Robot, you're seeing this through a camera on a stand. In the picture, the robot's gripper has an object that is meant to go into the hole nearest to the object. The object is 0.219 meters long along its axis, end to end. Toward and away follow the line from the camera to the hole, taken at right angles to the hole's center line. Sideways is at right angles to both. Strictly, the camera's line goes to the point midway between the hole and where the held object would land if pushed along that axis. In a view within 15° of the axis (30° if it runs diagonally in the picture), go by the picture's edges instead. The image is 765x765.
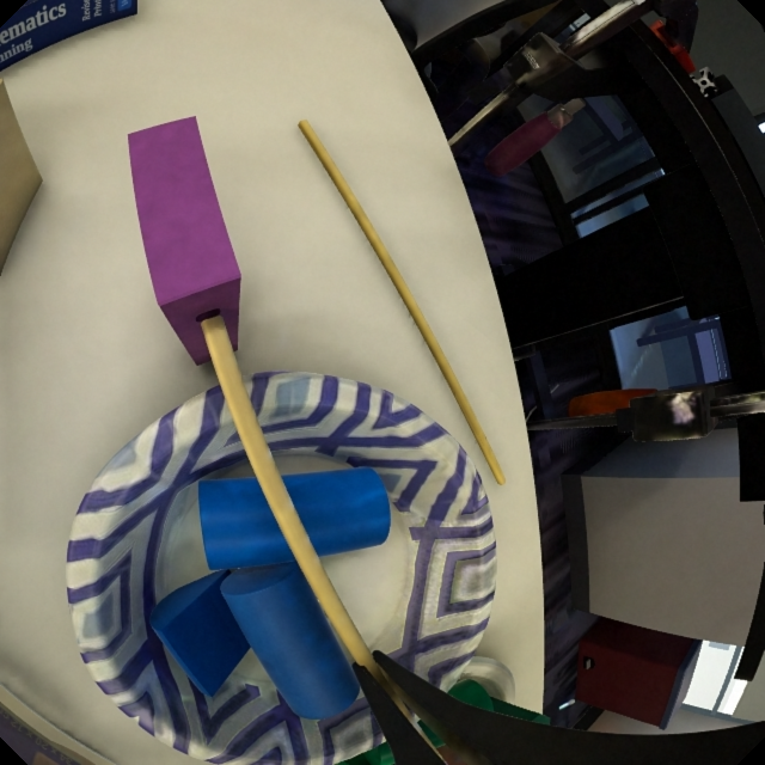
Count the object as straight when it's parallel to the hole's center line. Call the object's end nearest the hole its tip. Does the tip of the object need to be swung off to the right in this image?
No.
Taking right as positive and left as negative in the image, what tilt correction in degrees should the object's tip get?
-2°
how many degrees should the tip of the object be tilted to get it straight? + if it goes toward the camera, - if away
-4°
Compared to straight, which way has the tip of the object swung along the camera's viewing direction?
Toward the camera
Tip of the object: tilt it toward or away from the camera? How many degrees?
Away, 4°
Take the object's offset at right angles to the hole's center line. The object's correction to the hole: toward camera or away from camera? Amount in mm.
Away from camera, 4 mm.
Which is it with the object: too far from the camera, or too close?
Too close to the camera, 4 mm.
